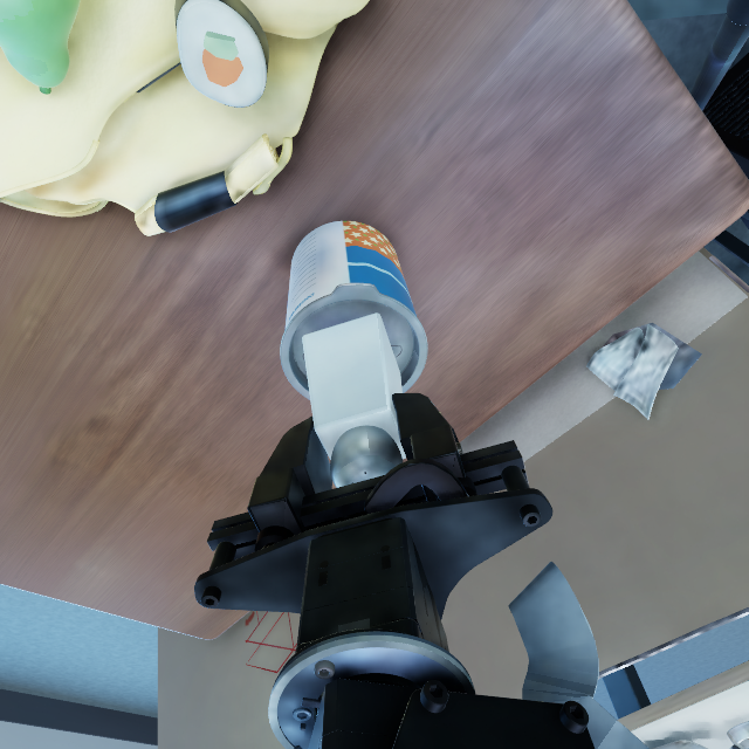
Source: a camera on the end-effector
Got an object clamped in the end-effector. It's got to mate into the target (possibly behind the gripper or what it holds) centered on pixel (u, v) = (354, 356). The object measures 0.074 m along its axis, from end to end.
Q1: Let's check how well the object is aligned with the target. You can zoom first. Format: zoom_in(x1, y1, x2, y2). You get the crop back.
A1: zoom_in(160, 240, 440, 520)
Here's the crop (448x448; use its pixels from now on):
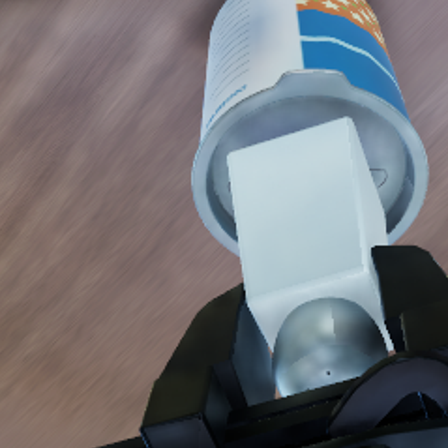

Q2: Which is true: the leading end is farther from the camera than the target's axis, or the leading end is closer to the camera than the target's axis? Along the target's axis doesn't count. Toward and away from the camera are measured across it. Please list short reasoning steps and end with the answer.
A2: Leading end at x=308, y=184, target at x=311, y=187
Gap along the axis ≈ 2.1 mm
Pushed straight in, it lands at x=308, y=179
Its miss has a component of 7.4 px closer to the camera
Scale that way ≈ 2.87 px/mm
Offset = 7.4 / 2.87 = 2.6 mm
=> closer

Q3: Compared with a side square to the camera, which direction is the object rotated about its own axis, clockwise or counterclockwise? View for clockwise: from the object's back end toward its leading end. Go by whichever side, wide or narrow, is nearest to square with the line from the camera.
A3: counterclockwise

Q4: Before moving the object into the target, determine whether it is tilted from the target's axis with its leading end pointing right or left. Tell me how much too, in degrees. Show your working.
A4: Leading end at x=308, y=184
50 mm back along its center line: x=324, y=312
If it were straight, that would be at x=319, y=313
The difference has a component of 4.5 px right
At about 4.33 px/mm, that's 4.5 / 4.33 = 1.0 mm
Its back end leans asin(1.0 / 50) = 1° that way, so its leading end points left
=> 1 degree left

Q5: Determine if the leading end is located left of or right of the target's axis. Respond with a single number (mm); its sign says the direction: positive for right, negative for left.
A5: -0.8
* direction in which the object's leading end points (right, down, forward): [-0.10, -0.62, 0.78]
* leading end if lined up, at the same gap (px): x=311, y=191
